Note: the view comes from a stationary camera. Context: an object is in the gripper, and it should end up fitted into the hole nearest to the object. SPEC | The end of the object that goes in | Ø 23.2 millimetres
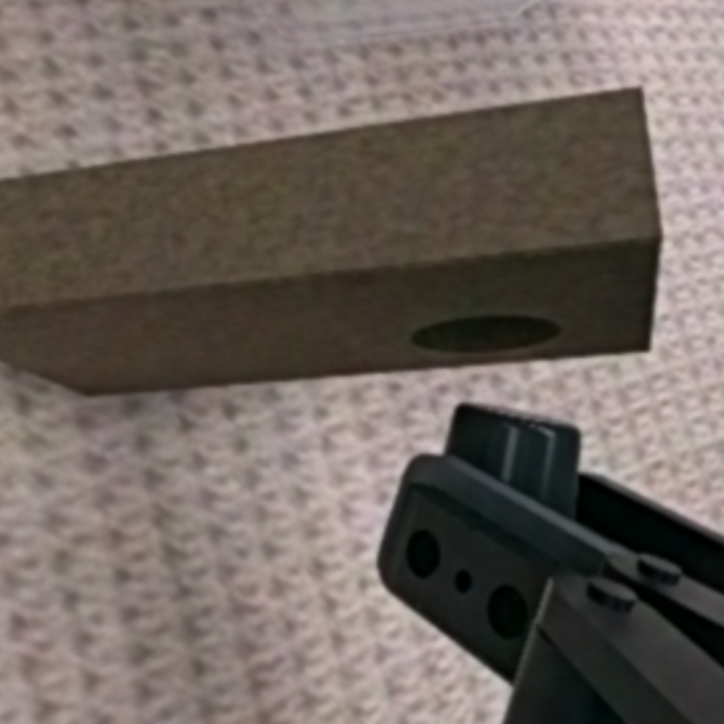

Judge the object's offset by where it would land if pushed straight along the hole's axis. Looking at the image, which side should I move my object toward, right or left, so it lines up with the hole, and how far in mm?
Left, 4 mm
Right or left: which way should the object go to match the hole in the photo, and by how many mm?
Left, 4 mm
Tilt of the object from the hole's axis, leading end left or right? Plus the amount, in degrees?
15 deg right
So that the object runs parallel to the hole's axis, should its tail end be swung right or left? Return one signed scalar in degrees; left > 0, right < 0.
-15
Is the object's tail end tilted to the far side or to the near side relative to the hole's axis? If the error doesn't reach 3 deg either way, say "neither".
Far side
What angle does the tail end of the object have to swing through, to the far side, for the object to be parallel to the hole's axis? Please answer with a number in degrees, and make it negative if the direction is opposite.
-14
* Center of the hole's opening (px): [484, 335]
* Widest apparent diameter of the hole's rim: 151 px
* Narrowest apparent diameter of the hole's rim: 36 px
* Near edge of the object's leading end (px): [515, 417]
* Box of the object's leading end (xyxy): [455, 399, 583, 427]
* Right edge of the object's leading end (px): [583, 426]
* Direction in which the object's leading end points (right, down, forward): [0.19, -0.98, 0.03]
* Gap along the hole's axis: 14 mm
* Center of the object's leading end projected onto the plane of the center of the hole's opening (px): [511, 328]
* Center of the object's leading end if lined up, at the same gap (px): [491, 418]
